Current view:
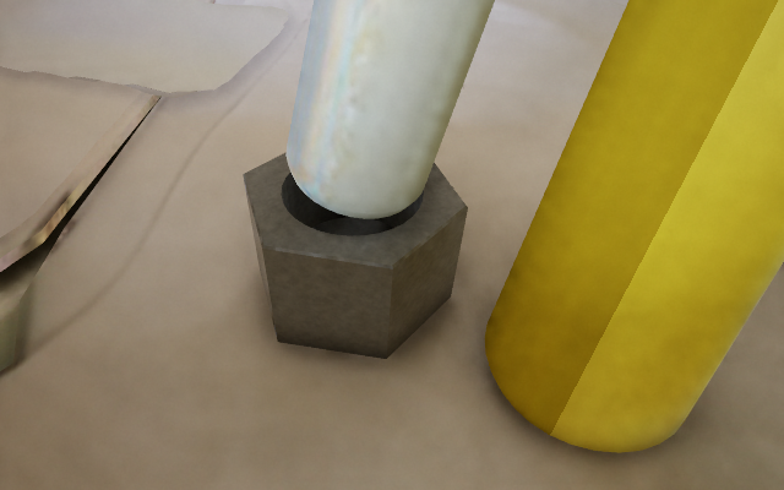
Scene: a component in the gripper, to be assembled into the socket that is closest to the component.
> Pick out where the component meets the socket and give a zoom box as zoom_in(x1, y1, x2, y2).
zoom_in(160, 0, 570, 410)
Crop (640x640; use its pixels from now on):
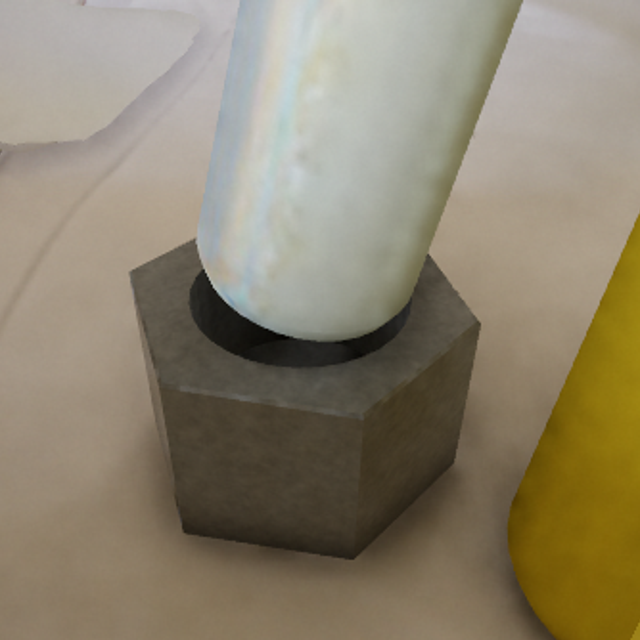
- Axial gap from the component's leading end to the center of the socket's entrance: 4.9 mm
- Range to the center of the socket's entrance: 13.6 cm
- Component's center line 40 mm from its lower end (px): (369, 39)
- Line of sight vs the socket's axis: 53.6 deg
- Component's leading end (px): (304, 268)
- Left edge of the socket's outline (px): (189, 293)
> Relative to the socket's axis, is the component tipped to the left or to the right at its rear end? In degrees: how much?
Right, 12.1 deg
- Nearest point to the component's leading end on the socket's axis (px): (301, 270)
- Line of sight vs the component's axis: 50.8 deg
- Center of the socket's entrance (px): (301, 294)
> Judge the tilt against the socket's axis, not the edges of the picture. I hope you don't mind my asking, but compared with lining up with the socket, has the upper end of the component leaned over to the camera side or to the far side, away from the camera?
Camera side
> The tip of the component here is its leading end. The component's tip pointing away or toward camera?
away
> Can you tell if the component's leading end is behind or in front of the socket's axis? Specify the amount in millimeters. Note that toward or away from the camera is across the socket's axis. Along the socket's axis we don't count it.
Behind, 0.6 mm
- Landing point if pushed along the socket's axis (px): (304, 292)
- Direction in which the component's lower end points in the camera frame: [-0.26, 0.65, 0.71]
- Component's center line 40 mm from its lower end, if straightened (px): (305, 18)
